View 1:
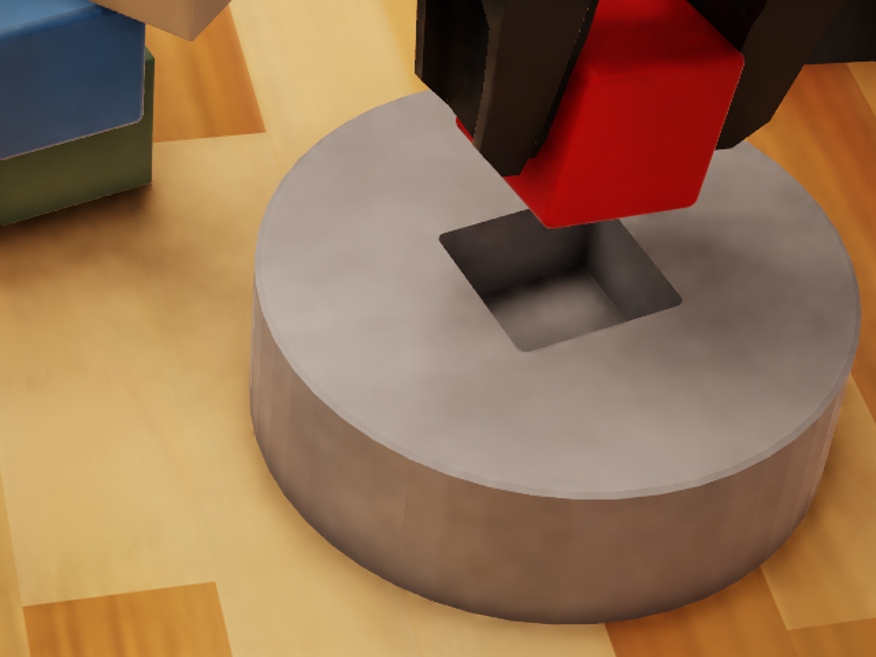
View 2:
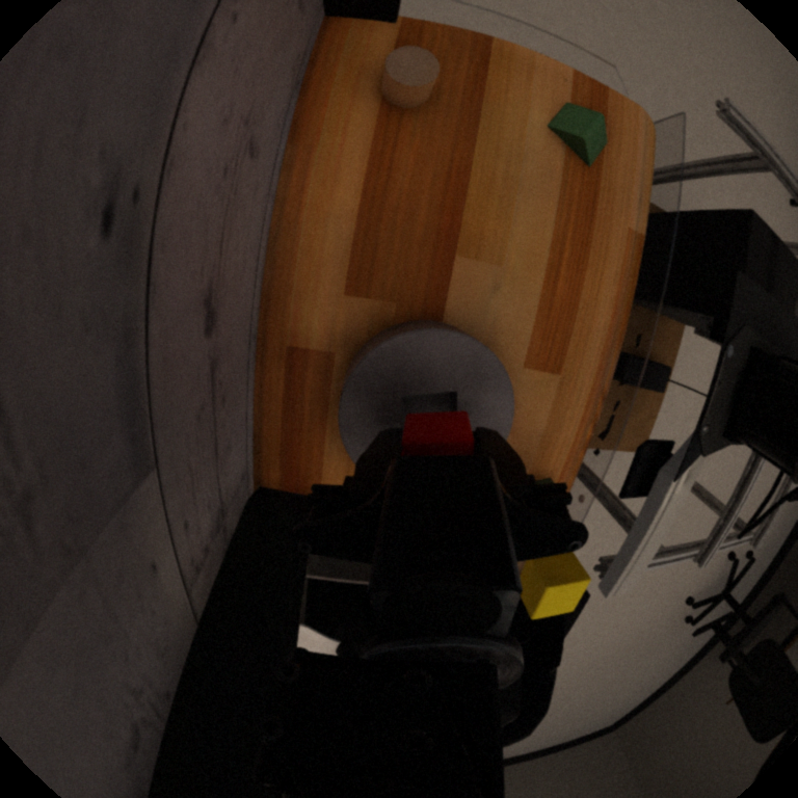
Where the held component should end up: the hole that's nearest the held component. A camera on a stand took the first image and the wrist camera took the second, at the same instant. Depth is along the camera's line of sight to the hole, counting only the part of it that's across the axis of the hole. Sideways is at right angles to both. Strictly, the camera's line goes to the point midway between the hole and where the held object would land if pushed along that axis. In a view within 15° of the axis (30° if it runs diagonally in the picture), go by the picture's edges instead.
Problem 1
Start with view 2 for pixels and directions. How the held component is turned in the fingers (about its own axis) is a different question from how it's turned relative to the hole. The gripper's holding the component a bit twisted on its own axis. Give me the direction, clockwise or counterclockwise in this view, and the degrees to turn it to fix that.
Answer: Clockwise, 3°
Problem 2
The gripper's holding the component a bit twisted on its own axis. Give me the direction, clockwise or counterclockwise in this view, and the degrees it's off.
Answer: Counterclockwise, 3°
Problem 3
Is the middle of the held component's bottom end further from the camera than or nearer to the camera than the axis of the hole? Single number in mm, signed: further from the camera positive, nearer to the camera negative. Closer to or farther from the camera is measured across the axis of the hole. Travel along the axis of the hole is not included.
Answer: 0.4
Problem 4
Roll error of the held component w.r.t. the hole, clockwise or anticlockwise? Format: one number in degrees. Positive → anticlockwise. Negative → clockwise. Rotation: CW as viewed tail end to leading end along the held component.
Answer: 2
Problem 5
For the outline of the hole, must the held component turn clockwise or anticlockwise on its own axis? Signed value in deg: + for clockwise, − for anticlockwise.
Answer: 2
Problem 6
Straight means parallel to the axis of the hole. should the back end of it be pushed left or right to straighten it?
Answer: right
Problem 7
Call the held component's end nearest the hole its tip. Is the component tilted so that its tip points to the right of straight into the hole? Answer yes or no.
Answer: yes
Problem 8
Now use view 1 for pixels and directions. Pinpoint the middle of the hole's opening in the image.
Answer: (559, 269)
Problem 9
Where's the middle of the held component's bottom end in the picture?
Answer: (573, 168)
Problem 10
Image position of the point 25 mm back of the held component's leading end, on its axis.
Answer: (614, 35)
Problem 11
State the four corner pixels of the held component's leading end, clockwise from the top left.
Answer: (449, 126), (599, 106), (697, 210), (544, 234)
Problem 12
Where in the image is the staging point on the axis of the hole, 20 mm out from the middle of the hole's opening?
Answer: (574, 177)
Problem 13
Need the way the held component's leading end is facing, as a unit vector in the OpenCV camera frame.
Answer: [-0.22, 0.78, 0.59]
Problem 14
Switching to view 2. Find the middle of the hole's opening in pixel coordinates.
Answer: (430, 419)
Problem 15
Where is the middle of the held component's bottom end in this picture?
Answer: (437, 437)
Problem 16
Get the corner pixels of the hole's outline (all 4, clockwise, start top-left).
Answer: (400, 396), (457, 391), (457, 440), (403, 446)
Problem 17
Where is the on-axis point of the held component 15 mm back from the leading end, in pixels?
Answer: (438, 454)
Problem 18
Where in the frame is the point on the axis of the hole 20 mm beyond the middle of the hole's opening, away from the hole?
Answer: (436, 435)
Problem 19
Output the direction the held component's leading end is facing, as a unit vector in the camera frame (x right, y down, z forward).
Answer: [0.09, -0.40, 0.91]
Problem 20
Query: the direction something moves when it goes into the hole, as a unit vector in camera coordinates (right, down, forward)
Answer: [-0.09, -0.35, 0.93]
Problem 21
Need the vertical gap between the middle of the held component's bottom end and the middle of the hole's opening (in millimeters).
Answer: 21.8 mm
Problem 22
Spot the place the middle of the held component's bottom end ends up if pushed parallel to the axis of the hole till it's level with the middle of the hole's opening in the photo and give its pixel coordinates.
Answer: (430, 420)
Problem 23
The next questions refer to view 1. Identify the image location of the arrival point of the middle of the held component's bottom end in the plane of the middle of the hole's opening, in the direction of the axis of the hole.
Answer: (557, 267)
